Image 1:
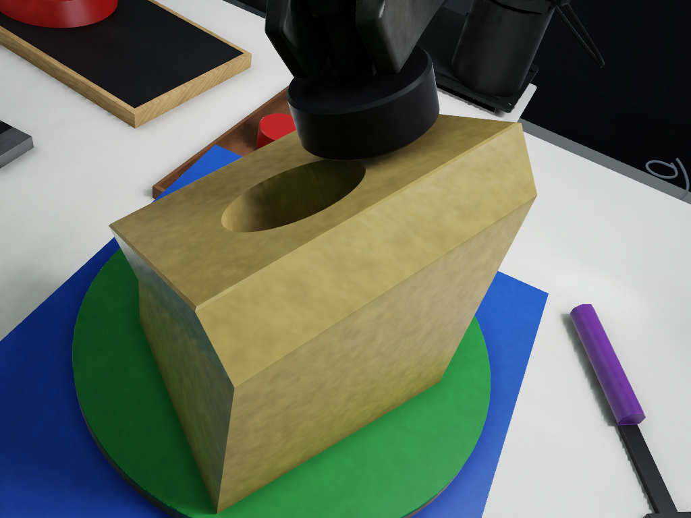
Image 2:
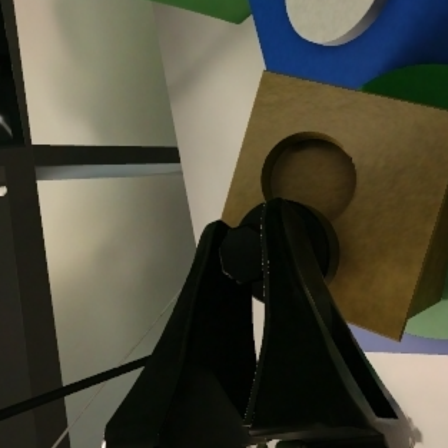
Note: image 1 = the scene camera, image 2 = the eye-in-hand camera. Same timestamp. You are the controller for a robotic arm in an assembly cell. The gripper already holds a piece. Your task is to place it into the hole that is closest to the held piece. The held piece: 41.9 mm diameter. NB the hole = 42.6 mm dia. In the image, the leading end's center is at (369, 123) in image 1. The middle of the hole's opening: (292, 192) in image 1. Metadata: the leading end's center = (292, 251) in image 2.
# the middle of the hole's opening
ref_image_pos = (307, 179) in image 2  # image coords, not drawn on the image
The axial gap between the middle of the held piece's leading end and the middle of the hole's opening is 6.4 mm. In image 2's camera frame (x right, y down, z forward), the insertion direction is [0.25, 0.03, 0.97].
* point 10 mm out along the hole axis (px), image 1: (279, 160)
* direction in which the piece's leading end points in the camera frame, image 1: [0.23, 0.75, 0.62]
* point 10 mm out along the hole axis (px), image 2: (303, 177)
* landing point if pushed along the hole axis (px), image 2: (294, 249)
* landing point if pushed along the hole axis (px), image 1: (375, 143)
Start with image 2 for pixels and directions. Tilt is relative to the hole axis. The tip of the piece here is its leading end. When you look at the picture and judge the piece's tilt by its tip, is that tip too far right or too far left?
The tip is too far right.
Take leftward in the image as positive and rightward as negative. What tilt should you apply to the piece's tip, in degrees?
11°
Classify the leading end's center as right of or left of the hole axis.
left
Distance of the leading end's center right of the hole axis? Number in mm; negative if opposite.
-6
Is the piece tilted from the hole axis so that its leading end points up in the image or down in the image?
down
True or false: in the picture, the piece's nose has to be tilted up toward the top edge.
True
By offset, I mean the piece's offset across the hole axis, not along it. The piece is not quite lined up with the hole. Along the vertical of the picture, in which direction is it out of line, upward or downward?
Downward
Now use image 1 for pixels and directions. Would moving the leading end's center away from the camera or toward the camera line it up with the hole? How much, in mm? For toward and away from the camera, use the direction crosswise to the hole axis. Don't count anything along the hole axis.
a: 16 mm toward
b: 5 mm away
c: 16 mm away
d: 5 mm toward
a
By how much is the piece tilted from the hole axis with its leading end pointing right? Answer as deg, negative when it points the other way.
-3
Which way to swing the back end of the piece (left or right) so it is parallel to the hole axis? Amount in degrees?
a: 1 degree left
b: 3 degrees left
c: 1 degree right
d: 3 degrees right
b
